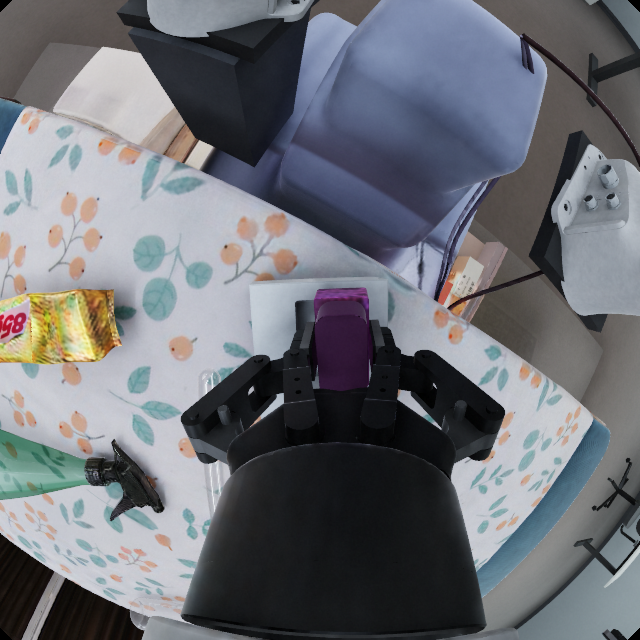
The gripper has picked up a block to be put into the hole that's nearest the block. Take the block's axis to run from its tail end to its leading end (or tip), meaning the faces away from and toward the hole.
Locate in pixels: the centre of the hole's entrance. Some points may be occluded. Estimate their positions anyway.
(321, 345)

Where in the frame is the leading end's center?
(343, 333)

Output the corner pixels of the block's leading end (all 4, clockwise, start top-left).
(316, 289), (366, 287), (367, 372), (322, 373)

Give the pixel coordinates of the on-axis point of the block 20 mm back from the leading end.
(343, 346)

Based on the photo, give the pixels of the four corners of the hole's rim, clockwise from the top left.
(294, 300), (344, 298), (345, 386), (299, 390)

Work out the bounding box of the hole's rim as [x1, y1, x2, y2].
[294, 298, 345, 390]

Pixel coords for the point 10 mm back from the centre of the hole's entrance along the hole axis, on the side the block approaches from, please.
(323, 349)

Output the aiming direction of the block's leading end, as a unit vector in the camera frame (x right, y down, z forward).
[0.08, -0.39, 0.92]

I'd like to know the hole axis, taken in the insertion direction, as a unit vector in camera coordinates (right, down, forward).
[-0.14, -0.19, 0.97]

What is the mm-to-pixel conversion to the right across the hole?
1.4

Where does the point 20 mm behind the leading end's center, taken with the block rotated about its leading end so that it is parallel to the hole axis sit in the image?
(350, 340)

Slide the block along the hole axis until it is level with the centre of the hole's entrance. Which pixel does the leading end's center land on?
(340, 329)

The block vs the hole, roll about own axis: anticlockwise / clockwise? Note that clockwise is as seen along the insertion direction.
Anticlockwise

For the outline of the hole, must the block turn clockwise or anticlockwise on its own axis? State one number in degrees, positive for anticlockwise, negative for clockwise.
-3

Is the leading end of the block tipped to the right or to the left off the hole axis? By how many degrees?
13° right

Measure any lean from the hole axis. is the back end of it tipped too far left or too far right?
left

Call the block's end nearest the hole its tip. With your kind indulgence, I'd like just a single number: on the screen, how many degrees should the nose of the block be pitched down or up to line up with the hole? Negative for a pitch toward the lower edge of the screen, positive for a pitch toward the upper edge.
-12°

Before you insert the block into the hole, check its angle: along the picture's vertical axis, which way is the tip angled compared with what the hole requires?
Up

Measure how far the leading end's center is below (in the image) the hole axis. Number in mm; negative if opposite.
-11
